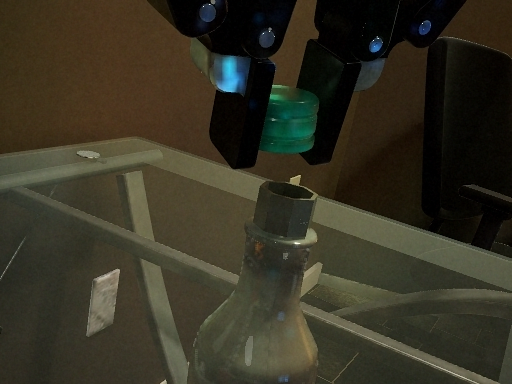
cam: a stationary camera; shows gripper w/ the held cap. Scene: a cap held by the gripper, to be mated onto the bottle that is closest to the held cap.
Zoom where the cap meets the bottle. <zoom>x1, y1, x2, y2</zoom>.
<zoom>170, 40, 360, 230</zoom>
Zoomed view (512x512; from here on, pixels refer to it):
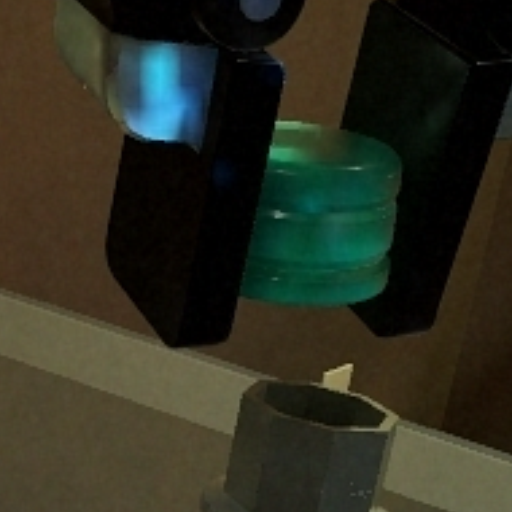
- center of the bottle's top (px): (321, 404)
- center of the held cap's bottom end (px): (283, 274)
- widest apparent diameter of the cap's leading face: 207 px
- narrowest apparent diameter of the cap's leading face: 59 px
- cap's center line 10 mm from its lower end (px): (293, 196)
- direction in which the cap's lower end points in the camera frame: [-0.11, 0.92, 0.37]
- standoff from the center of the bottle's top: 16 mm
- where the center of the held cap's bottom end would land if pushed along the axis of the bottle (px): (259, 395)

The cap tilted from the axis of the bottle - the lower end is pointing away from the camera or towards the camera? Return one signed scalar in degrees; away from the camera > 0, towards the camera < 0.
5

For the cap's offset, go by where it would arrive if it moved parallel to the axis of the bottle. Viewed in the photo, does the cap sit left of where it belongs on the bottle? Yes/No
Yes

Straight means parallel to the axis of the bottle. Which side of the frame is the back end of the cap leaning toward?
Left
